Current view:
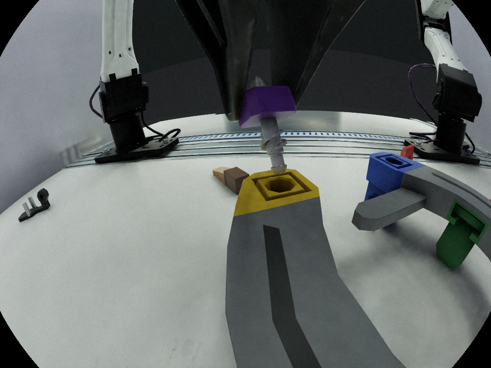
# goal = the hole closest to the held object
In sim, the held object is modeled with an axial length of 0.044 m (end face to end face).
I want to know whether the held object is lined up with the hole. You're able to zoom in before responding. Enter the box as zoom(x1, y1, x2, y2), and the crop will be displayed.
zoom(240, 90, 360, 210)
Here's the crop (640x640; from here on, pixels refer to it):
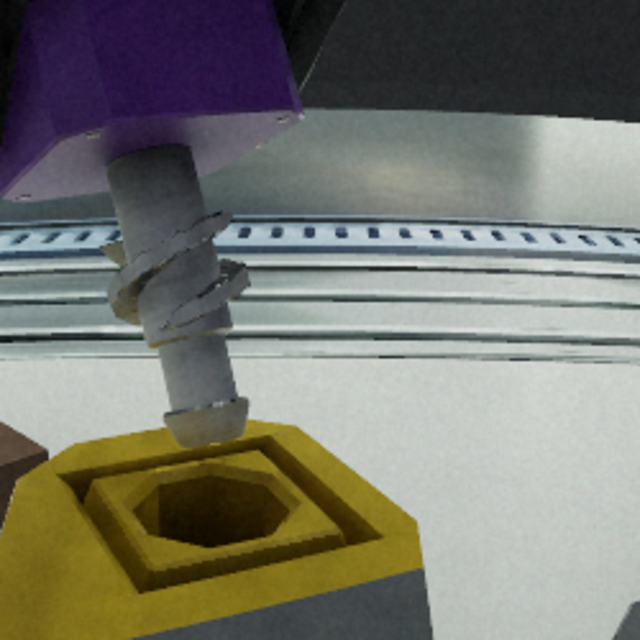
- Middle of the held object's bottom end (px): [212, 442]
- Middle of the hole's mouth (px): [211, 501]
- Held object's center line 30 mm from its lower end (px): [128, 79]
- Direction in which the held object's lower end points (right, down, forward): [0.22, 0.97, 0.07]
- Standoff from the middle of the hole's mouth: 5.1 mm
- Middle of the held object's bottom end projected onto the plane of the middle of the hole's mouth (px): [213, 499]
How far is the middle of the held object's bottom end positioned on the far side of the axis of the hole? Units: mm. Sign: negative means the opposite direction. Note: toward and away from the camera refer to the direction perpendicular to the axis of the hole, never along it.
+0.4
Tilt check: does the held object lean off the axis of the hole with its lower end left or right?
Right
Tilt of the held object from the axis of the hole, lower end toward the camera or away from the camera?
Toward
